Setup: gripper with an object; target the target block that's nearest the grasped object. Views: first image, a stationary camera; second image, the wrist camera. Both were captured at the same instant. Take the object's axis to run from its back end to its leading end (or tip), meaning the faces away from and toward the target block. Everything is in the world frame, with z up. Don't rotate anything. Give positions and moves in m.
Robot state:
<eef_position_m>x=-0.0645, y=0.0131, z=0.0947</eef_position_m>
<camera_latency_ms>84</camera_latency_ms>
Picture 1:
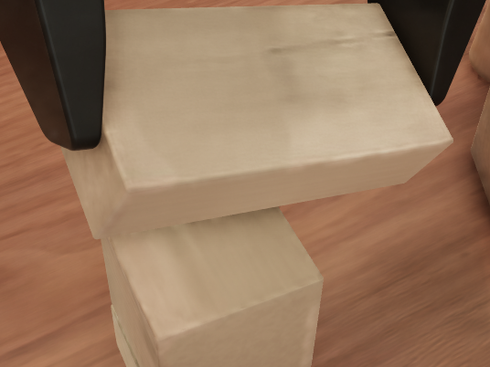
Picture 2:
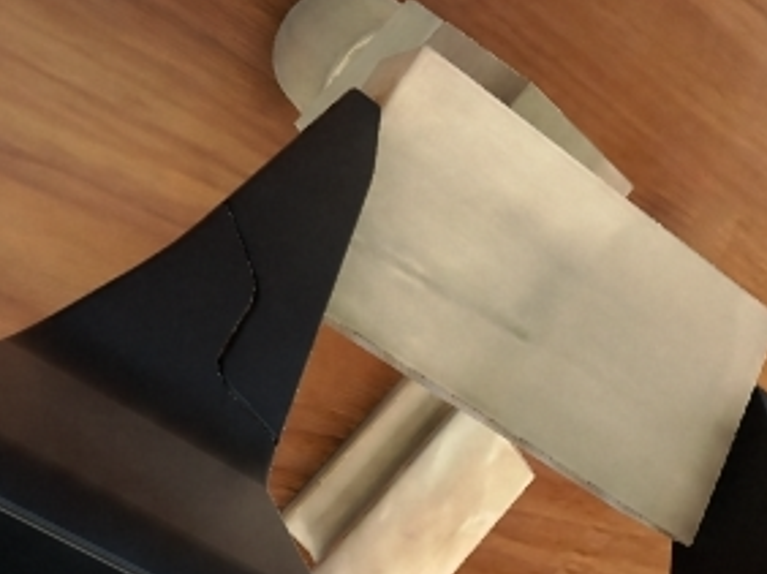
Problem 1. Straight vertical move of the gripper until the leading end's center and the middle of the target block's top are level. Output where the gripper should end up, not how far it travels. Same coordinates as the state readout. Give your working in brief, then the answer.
Now at x=-0.0645, y=0.0131, z=0.0947
Move by x=0.0000, y=0.0000, z=-0.0155
x: -0.0645 + 0.0000 = -0.0645
y: 0.0131 + 0.0000 = 0.0131
z: 0.0947 - 0.0155 = 0.0792
Answer: x=-0.0645, y=0.0131, z=0.0792
